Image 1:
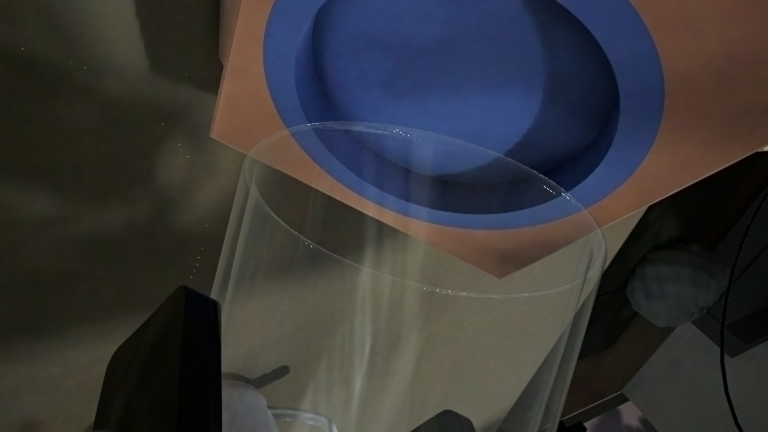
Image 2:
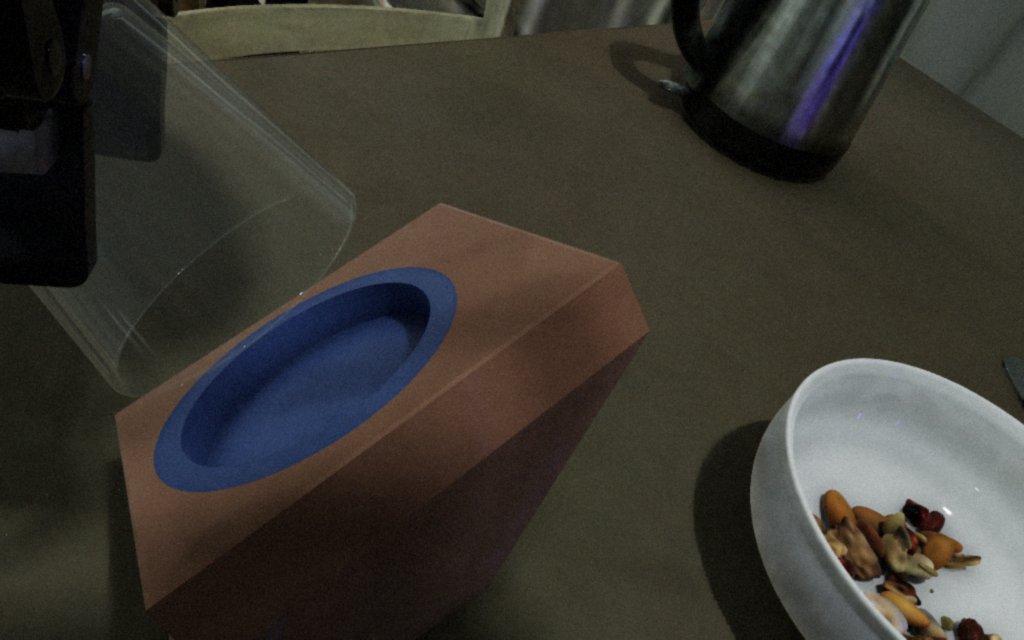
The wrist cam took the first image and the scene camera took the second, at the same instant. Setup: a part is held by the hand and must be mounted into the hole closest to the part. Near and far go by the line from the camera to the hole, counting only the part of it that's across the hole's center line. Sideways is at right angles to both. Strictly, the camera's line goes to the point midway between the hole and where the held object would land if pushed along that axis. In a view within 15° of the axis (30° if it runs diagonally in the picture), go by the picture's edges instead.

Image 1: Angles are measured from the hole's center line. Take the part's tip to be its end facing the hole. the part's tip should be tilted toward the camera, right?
no
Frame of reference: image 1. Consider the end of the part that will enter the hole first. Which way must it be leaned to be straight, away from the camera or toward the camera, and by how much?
Away from the camera, 8.4°
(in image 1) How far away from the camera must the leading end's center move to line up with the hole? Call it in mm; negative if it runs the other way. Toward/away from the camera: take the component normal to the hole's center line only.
-3.4
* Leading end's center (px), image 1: [414, 230]
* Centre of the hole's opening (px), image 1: [444, 119]
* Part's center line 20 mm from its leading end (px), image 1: [390, 319]
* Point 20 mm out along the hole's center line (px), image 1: [425, 183]
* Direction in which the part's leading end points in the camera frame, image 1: [0.26, -0.88, 0.40]
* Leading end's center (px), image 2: [234, 283]
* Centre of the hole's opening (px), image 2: [305, 364]
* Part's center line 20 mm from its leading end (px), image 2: [179, 224]
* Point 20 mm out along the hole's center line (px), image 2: [265, 307]
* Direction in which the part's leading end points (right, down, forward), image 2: [0.48, 0.69, 0.55]
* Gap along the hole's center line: 30.6 mm
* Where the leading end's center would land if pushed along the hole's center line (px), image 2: [297, 373]
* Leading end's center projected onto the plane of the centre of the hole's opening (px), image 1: [444, 129]
